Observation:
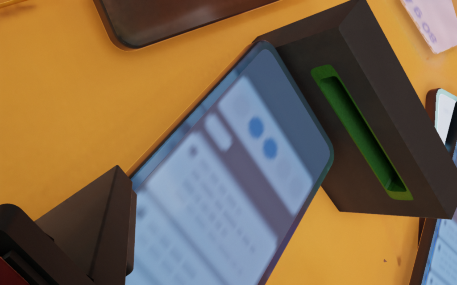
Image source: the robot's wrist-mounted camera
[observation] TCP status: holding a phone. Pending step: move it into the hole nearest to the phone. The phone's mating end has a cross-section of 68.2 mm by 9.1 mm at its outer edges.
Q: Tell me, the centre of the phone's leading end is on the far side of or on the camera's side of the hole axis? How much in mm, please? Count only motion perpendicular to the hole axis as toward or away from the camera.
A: Camera's side, 3.9 mm
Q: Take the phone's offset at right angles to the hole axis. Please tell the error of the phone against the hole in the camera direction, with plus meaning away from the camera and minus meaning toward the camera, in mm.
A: -3.9 mm
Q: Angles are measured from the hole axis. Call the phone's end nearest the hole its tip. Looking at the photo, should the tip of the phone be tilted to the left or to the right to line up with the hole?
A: To the right.
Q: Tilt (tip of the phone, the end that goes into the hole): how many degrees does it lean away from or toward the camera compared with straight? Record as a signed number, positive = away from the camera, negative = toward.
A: 7°
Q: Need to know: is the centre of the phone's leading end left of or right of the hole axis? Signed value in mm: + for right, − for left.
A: -34.7
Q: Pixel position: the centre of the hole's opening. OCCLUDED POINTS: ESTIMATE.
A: (364, 138)
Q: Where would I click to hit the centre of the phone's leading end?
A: (297, 98)
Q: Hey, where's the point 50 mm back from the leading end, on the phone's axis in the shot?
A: (244, 171)
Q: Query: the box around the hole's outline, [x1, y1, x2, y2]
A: [316, 75, 408, 191]
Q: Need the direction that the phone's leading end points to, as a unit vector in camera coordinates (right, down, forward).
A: [0.50, -0.63, 0.59]
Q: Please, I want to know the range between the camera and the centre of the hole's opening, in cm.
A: 21.3 cm
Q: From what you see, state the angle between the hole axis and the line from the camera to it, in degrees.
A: 51°
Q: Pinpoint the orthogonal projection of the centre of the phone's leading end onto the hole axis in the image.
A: (360, 144)
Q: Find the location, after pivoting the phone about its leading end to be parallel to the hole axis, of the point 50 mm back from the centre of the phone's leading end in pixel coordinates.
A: (237, 176)
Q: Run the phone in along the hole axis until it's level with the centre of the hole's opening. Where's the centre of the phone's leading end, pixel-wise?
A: (302, 92)
